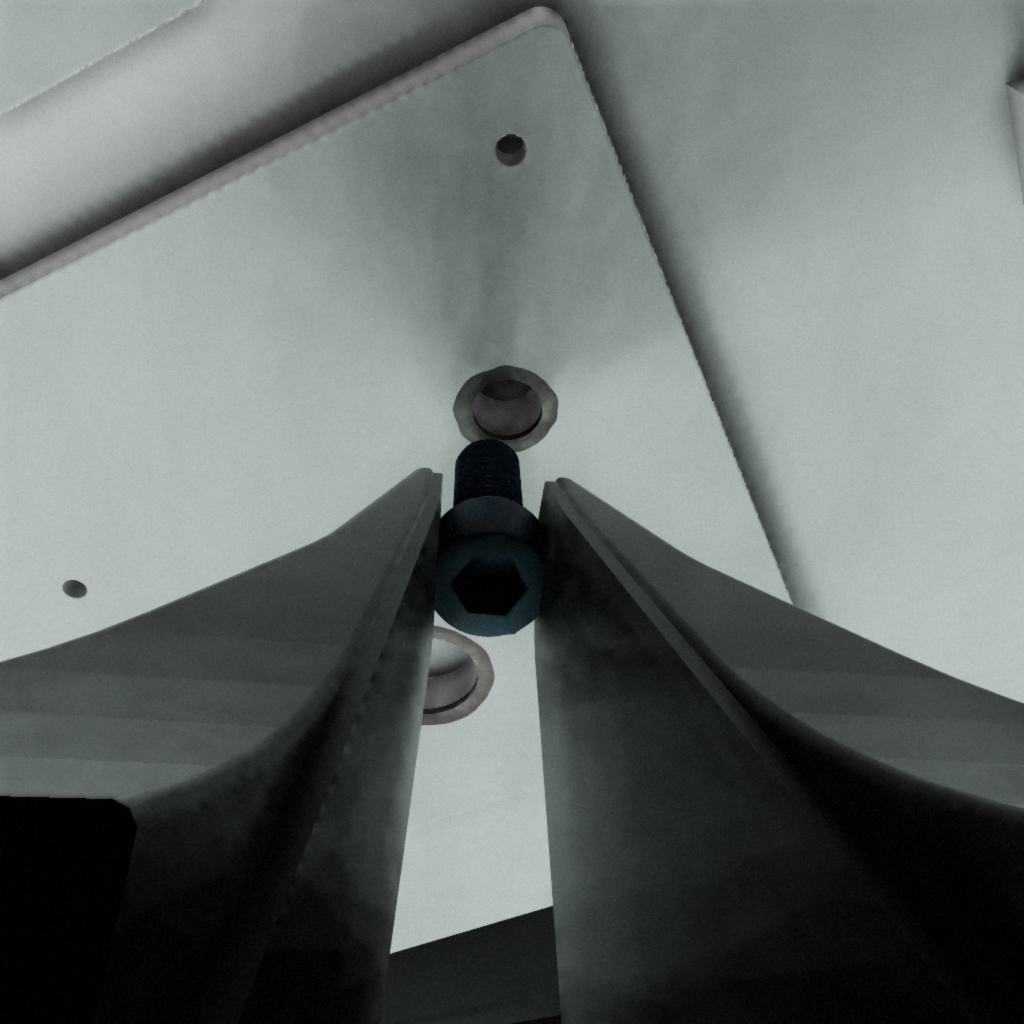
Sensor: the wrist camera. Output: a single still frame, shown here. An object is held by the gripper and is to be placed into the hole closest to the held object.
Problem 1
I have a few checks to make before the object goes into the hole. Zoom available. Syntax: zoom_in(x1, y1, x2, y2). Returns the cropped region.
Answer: zoom_in(320, 390, 690, 760)
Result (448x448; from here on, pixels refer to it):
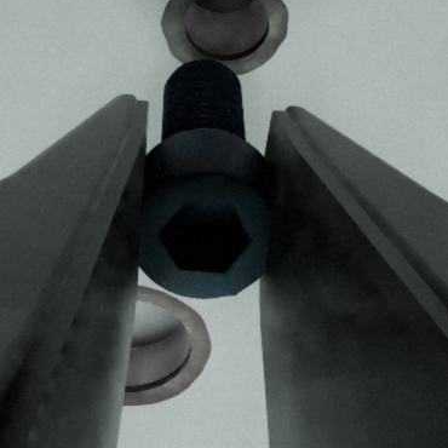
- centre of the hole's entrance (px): [227, 24]
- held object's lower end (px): [202, 93]
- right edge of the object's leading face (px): [242, 91]
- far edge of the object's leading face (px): [204, 128]
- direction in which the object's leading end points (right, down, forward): [-0.03, -0.46, 0.89]
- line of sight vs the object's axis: 25 degrees
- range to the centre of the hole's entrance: 12.8 cm
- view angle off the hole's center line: 31 degrees
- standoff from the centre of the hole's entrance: 6.1 mm
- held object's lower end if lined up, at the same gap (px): [229, 56]
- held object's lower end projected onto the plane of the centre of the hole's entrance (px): [201, 61]
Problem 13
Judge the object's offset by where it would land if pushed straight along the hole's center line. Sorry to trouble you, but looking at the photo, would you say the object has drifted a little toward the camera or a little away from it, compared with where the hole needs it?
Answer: away
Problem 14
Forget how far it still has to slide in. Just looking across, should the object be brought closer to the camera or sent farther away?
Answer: closer
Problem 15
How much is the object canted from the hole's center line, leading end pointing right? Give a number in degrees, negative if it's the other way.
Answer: 0
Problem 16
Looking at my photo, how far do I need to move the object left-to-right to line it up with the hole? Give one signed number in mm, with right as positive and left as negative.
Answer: +2.9 mm
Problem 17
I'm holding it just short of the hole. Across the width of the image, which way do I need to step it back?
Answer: To the right.
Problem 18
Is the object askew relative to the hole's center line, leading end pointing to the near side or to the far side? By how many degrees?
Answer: far side, 9 degrees
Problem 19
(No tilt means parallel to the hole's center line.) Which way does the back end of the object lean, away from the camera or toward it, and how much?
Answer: Toward the camera, 9 degrees.
